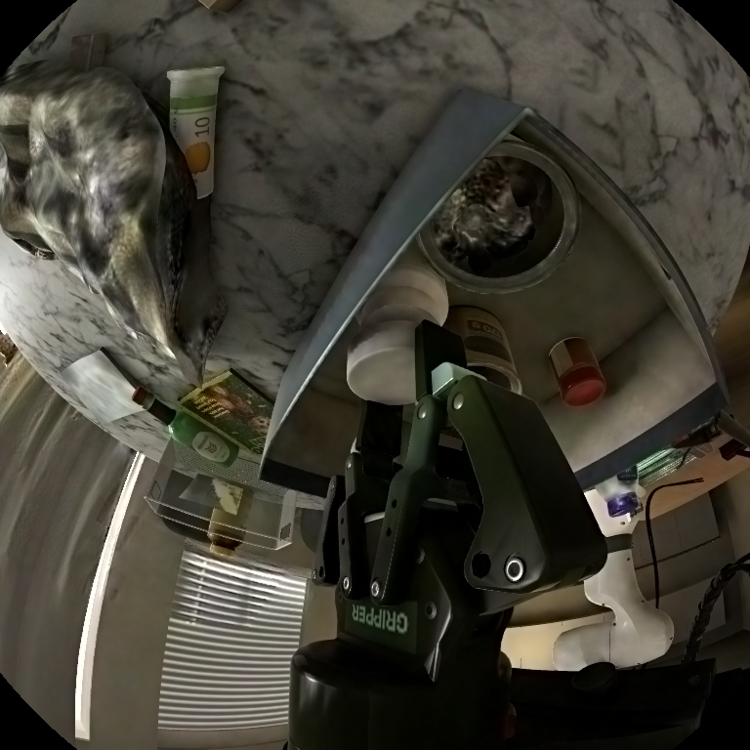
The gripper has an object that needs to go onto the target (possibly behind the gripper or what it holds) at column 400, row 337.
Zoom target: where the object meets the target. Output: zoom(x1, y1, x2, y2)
zoom(330, 230, 500, 400)
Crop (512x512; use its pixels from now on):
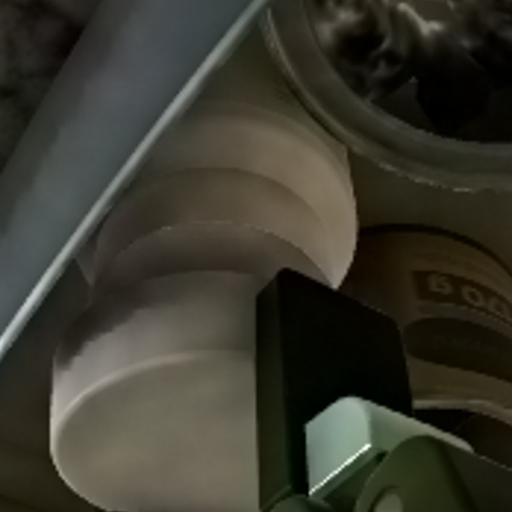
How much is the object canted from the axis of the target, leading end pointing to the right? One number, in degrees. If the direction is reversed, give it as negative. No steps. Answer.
-5
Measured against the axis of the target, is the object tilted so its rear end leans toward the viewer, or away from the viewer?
away
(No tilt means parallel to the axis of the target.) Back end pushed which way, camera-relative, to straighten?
Toward the camera.
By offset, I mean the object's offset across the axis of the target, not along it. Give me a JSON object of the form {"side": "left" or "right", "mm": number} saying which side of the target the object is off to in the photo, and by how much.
{"side": "left", "mm": 2}
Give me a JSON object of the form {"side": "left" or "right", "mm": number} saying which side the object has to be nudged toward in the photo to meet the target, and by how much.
{"side": "right", "mm": 2}
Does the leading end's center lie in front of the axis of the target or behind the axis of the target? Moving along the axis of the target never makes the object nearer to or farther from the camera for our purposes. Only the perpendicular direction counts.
behind
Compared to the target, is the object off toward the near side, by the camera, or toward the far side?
Toward the far side, 3 mm.
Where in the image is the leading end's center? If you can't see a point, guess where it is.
[200, 371]
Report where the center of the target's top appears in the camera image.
[212, 322]
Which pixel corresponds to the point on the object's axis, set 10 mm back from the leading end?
[204, 423]
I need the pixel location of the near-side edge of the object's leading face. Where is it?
[203, 269]
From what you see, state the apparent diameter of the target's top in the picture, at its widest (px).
251
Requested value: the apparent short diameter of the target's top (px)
182
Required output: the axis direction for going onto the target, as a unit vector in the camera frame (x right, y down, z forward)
[0.06, -0.77, 0.64]
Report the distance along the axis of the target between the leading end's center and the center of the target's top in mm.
8 mm
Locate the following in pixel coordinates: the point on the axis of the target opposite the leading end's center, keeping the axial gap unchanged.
[212, 358]
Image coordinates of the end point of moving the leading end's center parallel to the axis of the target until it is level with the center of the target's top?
[201, 335]
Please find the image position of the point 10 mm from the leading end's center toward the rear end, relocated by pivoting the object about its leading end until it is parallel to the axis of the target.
[198, 419]
